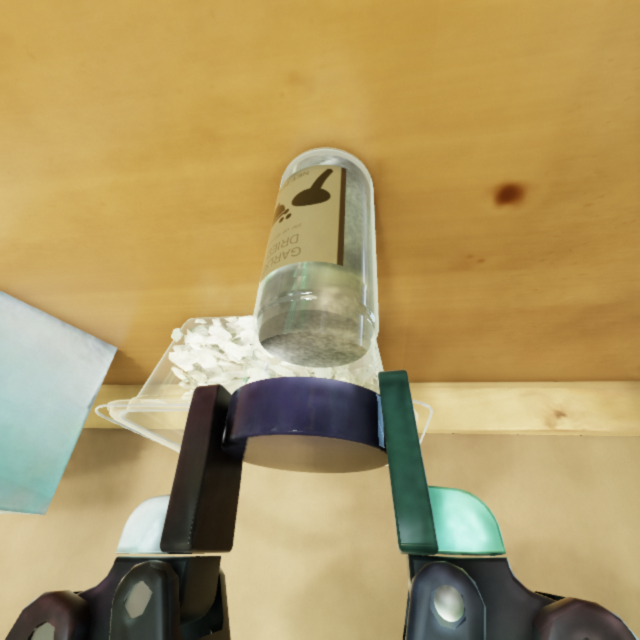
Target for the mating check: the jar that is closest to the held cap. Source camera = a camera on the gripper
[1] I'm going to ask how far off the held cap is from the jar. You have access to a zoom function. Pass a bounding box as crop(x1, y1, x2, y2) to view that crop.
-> crop(180, 270, 420, 510)
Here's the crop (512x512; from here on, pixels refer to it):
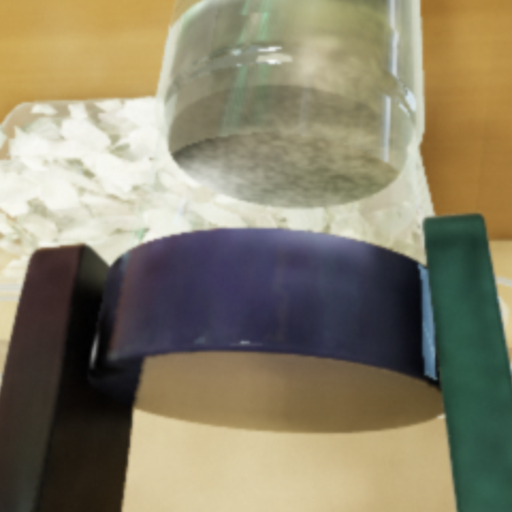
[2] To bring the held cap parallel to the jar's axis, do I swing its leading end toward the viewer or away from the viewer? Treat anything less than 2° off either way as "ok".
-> ok
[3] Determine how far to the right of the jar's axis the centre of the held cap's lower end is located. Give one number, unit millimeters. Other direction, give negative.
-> 0
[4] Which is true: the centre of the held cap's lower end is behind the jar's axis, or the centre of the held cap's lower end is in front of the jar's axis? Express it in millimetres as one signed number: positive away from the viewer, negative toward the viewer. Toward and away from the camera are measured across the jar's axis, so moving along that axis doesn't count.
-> -3
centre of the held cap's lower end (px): [278, 296]
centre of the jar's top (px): [286, 155]
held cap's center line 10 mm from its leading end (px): [272, 375]
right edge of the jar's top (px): [406, 164]
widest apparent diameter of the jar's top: 242 px
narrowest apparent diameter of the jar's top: 122 px
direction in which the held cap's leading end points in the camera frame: [0.05, -0.83, 0.55]
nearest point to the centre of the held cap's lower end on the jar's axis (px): [274, 304]
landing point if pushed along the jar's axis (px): [290, 145]
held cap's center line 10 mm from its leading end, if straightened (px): [272, 374]
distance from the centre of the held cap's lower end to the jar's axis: 3 mm
